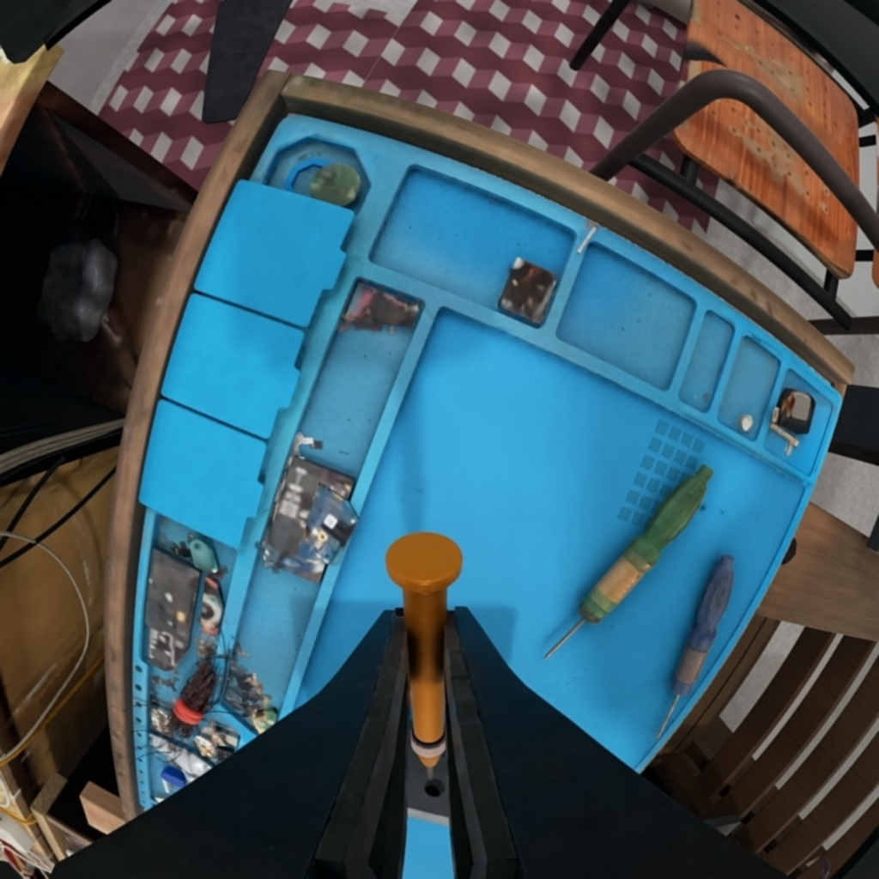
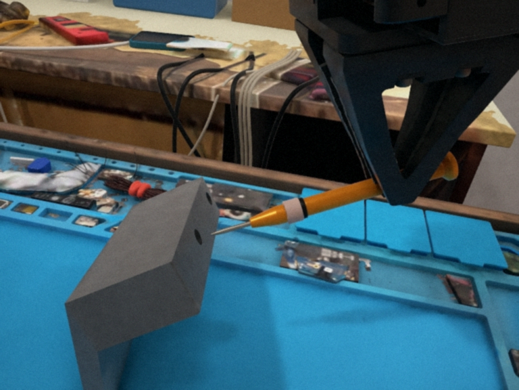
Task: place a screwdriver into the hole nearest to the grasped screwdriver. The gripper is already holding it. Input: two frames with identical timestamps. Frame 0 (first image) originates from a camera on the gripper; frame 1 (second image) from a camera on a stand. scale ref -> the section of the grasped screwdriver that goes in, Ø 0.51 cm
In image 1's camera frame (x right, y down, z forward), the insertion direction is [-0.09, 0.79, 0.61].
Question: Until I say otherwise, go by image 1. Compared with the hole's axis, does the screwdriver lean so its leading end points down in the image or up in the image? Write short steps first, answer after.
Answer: Leading end at (430, 778)
50 mm back along its center line: (428, 719)
If it were straight, that would be at (445, 750)
The difference has a component of 31.0 px up in the image
At about 3.48 px/mm, that's 31.0 / 3.48 = 8.9 mm
Its back end leans asin(8.9 / 50) = 10° that way, so its leading end points down in the image
=> Down
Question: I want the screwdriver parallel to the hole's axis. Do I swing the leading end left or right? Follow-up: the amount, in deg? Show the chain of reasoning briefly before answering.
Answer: Leading end at (430, 778)
50 mm back along its center line: (428, 719)
If it were straight, that would be at (445, 750)
The difference has a component of 16.9 px left
At about 3.86 px/mm, that's 16.9 / 3.86 = 4.4 mm
Its back end leans asin(4.4 / 50) = 5° that way, so its leading end points right
=> Left, 5 degrees
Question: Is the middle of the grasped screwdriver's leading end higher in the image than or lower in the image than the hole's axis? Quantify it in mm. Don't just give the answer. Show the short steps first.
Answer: Leading end at (430, 778), hole at (434, 787)
Gap along the axis ≈ 4.7 mm
Pushed straight in, it lands at (429, 780)
Its miss has a component of 6.9 px up in the image
Scale that way ≈ 2.51 px/mm
Offset = 6.9 / 2.51 = 2.7 mm
=> Higher, 2.7 mm
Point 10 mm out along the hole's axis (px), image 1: (437, 783)
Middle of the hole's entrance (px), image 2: (198, 237)
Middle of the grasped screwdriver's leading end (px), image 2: (210, 234)
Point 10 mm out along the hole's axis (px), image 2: (219, 228)
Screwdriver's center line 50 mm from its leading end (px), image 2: (320, 202)
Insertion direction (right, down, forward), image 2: [-0.92, 0.37, 0.13]
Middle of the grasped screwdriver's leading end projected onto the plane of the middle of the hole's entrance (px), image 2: (201, 238)
